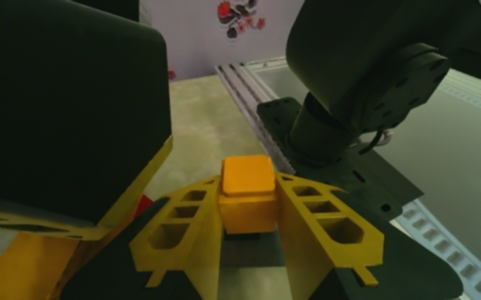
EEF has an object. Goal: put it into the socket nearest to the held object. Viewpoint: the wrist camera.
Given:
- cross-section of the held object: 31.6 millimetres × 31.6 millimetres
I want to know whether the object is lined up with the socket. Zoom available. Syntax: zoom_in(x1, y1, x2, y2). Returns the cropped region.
zoom_in(200, 160, 310, 270)
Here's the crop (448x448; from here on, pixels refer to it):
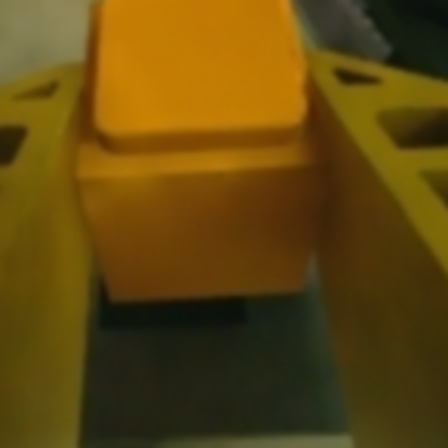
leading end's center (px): (199, 205)

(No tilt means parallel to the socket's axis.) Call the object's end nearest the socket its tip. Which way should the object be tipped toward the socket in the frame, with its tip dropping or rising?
rising

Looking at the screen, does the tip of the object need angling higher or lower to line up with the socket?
Higher
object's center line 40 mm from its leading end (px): (194, 62)

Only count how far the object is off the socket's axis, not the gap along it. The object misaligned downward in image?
No
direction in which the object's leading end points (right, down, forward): [0.05, 0.76, 0.64]
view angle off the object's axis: 28 degrees

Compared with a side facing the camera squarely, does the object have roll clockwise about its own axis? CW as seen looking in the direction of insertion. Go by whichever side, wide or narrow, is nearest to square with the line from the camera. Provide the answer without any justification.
no

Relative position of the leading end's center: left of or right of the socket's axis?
right

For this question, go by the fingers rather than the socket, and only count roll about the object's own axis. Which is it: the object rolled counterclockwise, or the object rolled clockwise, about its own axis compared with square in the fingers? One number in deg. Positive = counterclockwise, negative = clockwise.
1
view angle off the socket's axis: 13 degrees
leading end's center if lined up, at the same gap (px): (177, 214)
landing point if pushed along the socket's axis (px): (195, 223)
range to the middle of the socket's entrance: 13.1 cm
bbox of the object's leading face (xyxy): [109, 126, 304, 302]

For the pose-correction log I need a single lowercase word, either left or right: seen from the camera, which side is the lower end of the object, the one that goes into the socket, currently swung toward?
right

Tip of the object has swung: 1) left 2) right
2

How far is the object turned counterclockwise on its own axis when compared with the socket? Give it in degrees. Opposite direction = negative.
0
